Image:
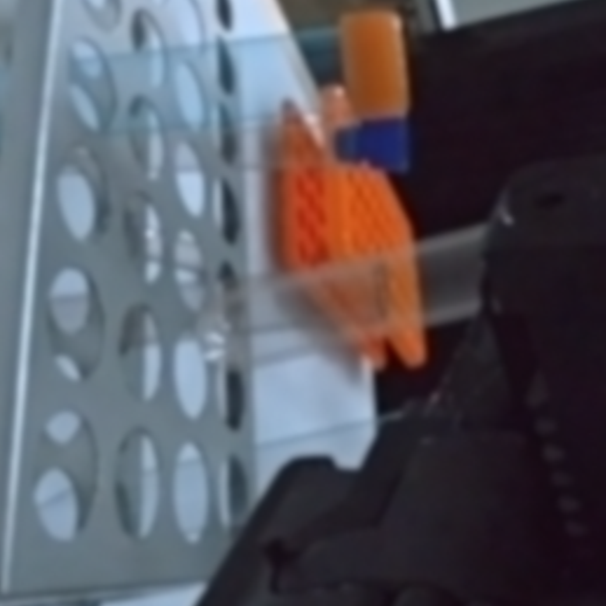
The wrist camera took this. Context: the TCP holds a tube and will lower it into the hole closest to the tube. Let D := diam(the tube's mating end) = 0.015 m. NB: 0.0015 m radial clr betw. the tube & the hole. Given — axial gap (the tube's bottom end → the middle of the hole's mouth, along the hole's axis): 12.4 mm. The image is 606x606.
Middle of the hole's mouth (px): [142, 351]
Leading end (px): [200, 338]
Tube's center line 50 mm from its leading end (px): [454, 275]
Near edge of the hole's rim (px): [118, 355]
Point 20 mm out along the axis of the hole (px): [242, 332]
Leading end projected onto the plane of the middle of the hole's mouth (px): [138, 350]
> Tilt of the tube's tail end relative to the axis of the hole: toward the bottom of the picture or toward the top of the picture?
Up
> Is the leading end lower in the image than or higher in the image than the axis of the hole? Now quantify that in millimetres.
Higher, 0.3 mm
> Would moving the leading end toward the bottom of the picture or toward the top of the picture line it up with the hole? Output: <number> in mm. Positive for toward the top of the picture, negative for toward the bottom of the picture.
-0.3
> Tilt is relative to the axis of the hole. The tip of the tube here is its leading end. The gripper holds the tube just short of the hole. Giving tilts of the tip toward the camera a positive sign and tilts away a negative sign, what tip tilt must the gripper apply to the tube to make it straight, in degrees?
+4°
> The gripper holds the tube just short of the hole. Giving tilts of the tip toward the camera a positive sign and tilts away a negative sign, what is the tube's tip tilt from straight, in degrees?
-4°
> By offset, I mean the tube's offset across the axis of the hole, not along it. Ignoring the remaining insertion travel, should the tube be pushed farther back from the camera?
Yes.
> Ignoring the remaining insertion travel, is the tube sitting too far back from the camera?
No.
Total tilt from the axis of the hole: 5°
